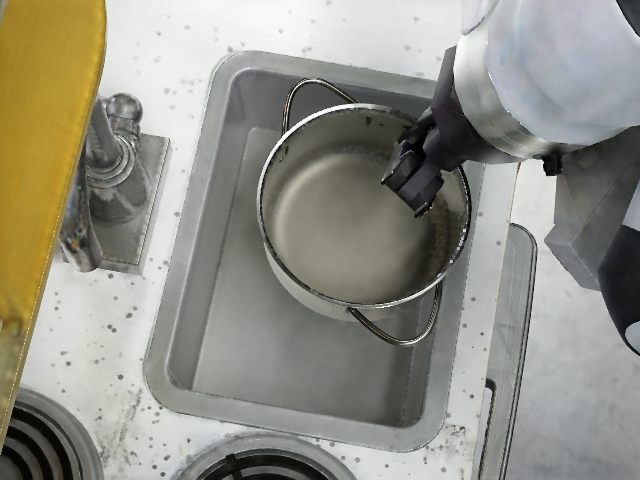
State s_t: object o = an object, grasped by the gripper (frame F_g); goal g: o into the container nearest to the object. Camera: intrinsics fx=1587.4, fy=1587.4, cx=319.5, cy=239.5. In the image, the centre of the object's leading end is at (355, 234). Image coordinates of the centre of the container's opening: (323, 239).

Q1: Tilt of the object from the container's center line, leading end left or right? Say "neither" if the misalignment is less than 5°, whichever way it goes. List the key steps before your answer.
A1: Leading end at (355, 234)
50 mm back along its center line: (362, 209)
If it were straight, that would be at (358, 202)
The difference has a component of 4.2 px right
At about 1.66 px/mm, that's 4.2 / 1.66 = 2.5 mm
Its top leans asin(2.5 / 50) = 3° that way, so its leading end points left
Answer: neither

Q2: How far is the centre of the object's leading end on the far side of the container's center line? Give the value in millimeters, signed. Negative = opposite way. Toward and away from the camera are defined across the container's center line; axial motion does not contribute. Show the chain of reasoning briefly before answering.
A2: Leading end at (355, 234), container at (323, 239)
Gap along the axis ≈ 6.6 mm
Pushed straight in, it lands at (355, 238)
Its miss has a component of 4.0 px to the far side
Scale that way ≈ 1.46 px/mm
Offset = 4.0 / 1.46 = 2.7 mm
Answer: 2.7

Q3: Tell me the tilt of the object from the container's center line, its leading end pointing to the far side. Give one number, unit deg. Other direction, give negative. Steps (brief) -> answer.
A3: If it were straight, the object would be seen about 22° from end-on
It's seen about 18° from end-on
Its top leans 22 - 18 = 4° to the near side, so its leading end points to the far side
Answer: 4
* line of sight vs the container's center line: 22°
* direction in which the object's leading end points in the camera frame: [-0.06, 0.29, 0.95]
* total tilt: 6°
